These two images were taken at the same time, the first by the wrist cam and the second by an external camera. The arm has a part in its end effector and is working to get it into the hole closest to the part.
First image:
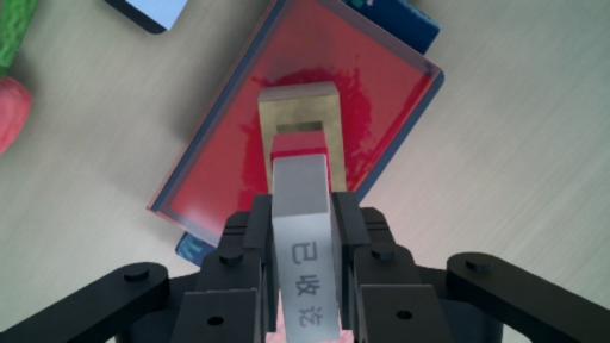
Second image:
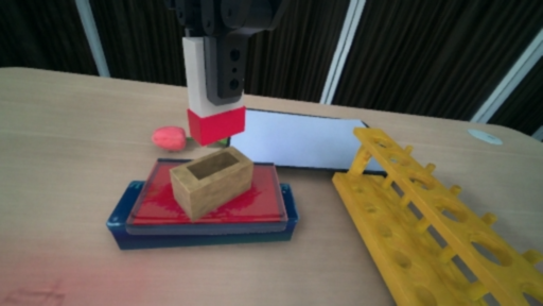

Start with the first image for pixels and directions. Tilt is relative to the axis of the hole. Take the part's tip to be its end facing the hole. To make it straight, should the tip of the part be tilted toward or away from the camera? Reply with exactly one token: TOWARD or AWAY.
AWAY
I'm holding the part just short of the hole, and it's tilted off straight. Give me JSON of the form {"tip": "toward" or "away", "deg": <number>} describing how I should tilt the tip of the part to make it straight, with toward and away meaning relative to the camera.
{"tip": "away", "deg": 2}
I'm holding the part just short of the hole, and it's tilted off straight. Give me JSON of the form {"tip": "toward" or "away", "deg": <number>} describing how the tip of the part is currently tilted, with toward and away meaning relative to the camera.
{"tip": "toward", "deg": 2}
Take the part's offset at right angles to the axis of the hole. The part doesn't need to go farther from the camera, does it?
Yes, it does.
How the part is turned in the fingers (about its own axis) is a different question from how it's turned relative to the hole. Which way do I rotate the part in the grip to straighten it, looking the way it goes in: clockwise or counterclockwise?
clockwise
